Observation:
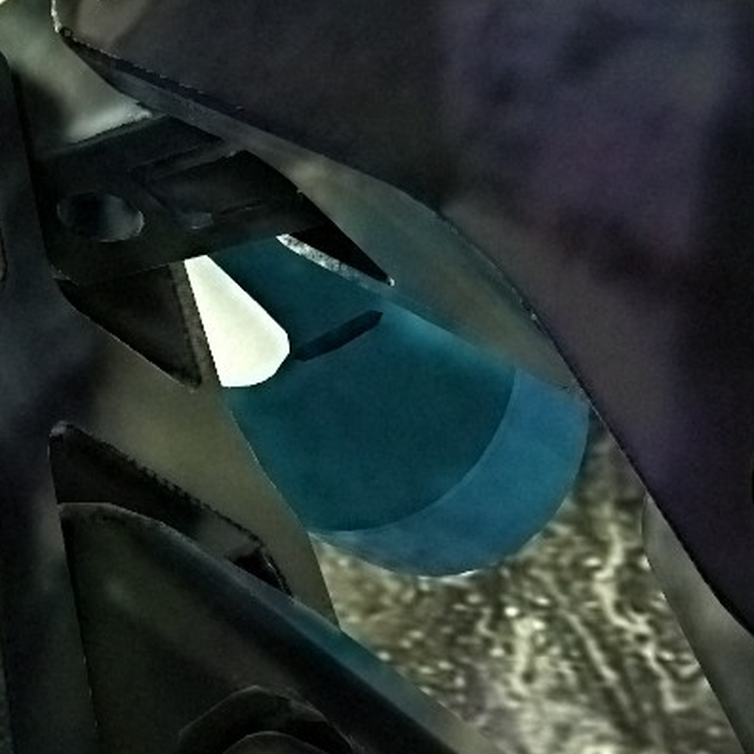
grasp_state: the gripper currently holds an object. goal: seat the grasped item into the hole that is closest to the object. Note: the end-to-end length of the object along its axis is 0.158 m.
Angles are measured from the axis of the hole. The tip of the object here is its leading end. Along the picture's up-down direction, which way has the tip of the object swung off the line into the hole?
Downward
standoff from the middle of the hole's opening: 14.1 mm
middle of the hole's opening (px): [338, 337]
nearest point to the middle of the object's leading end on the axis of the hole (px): [289, 302]
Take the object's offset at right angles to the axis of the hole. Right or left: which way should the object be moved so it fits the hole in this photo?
right
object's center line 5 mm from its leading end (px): [240, 354]
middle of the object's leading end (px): [263, 375]
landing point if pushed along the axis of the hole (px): [314, 407]
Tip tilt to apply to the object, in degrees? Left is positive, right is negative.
+4°
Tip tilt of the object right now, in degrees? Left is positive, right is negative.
-4°
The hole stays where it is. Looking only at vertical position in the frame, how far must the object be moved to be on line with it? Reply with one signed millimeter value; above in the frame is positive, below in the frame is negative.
+8.2 mm
